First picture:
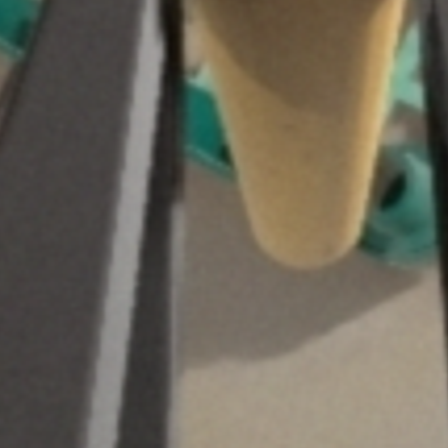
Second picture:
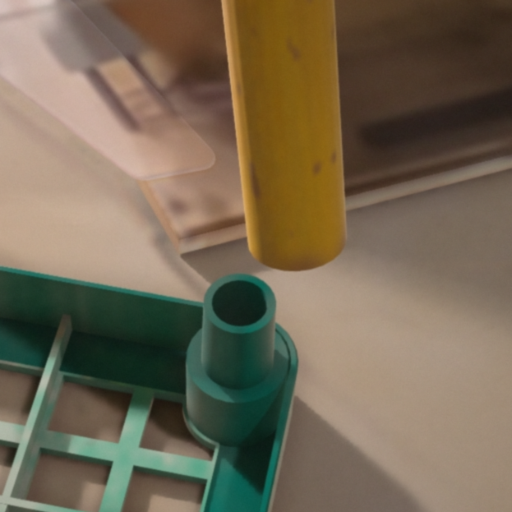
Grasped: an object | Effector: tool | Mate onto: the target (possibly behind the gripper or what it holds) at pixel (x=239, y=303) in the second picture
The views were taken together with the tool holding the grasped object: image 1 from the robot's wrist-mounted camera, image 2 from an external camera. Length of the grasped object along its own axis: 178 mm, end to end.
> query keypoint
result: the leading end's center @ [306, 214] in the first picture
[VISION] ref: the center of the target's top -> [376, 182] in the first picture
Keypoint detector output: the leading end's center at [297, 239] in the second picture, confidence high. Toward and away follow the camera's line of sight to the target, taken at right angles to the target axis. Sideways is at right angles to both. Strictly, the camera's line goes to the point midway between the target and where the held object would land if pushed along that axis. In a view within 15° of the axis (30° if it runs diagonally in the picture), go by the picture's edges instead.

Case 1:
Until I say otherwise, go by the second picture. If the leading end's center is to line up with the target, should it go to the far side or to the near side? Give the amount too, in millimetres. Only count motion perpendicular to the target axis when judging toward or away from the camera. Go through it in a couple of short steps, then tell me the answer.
The second picture: leading end at [297, 239], target at [239, 303]
The first picture: leading end at [306, 214], target at [376, 182]
Let g be the gap along the axis, d the offset away from the second picture's camera, and s the offset to the right in the second picture
s ≈ 10.9 mm
In the second picture it looks 13.0 mm out along the axis: 0.57 g + 0.82 d - 0.03 s = 13.0
In the first picture it looks 7.5 mm out along the axis: 0.27 g - 0.95 d - 0.18 s = 7.5
Solving: g = 26.8 mm, d = -2.4 mm
=> 2.4 mm to the far side

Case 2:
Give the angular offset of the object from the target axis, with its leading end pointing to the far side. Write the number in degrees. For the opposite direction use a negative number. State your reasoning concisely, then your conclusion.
Leading end at [297, 239]
50 mm back along its center line: [279, 17]
If it were straight, that would be at [313, 61]
The difference has a component of 48.9 px to the far side
At about 4.13 px/mm, that's 48.9 / 4.13 = 11.8 mm
Its rear end leans asin(11.8 / 50) = 14° that way, so its leading end points to the near side
=> -14
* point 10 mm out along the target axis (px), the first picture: [364, 175]
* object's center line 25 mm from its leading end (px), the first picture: [305, 190]
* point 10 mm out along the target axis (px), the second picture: [240, 275]
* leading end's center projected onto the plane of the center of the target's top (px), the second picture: [290, 315]
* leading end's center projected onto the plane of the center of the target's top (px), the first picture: [344, 230]
